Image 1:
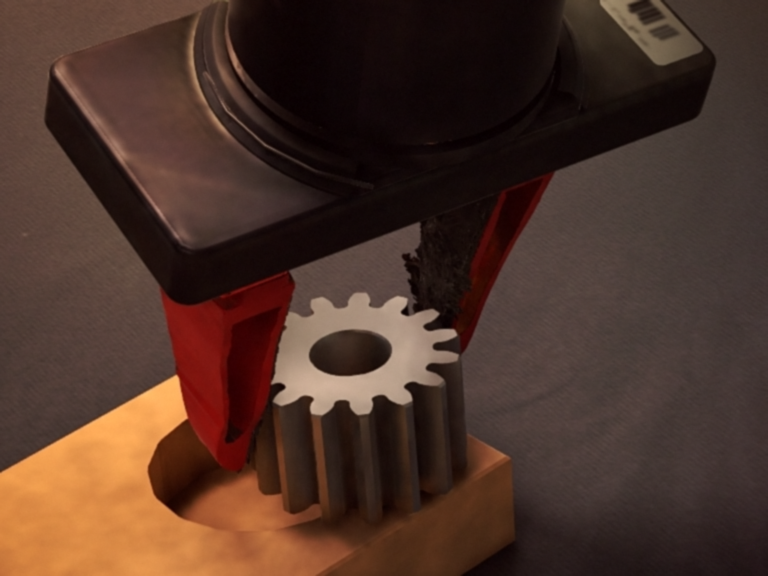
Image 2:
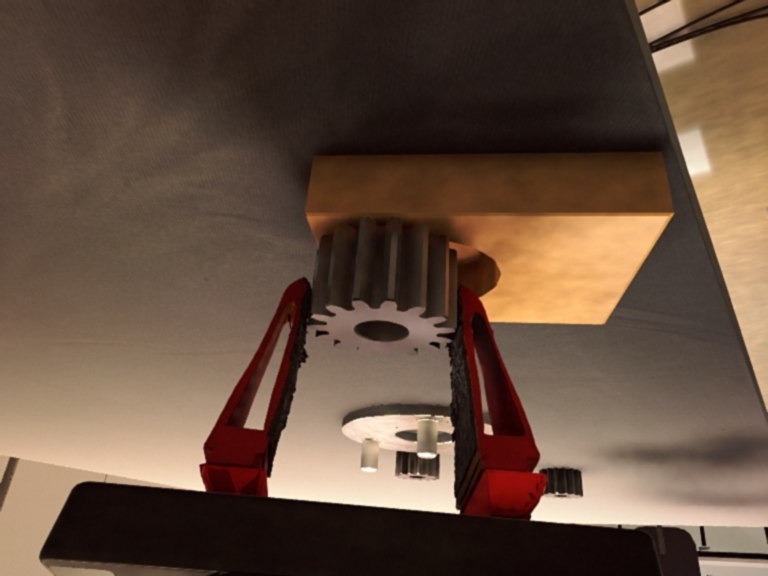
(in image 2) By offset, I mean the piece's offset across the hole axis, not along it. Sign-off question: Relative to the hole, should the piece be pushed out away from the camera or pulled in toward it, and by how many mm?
Out away from the camera, 13.6 mm
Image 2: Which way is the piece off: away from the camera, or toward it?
toward
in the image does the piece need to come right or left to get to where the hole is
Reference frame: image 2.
right
